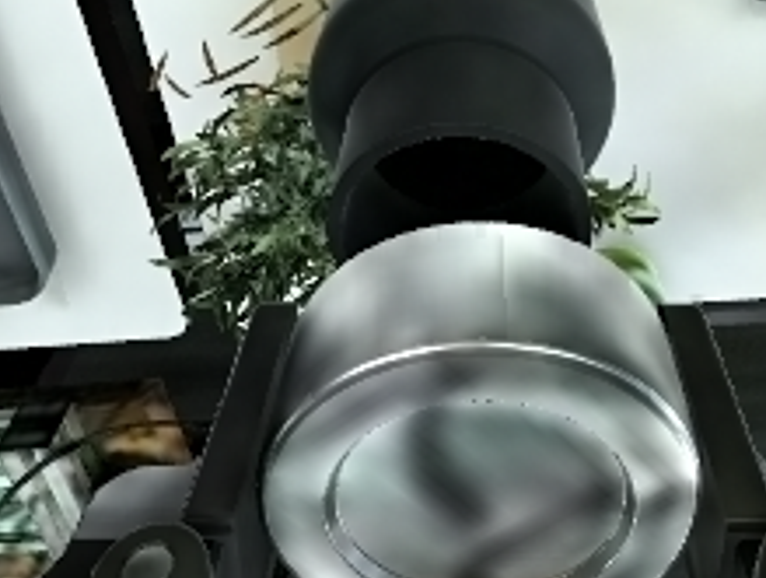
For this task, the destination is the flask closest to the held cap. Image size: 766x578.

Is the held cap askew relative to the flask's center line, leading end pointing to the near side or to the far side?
Far side
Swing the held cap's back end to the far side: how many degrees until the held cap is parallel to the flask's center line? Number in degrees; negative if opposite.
3.3
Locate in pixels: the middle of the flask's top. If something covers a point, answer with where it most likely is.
[459, 235]
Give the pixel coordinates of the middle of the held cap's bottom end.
[478, 375]
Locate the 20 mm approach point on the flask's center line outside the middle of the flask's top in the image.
[457, 318]
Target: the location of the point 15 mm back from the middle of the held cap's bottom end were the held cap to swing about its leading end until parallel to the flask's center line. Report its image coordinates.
[479, 466]
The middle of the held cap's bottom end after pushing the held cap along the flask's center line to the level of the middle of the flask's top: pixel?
[477, 236]
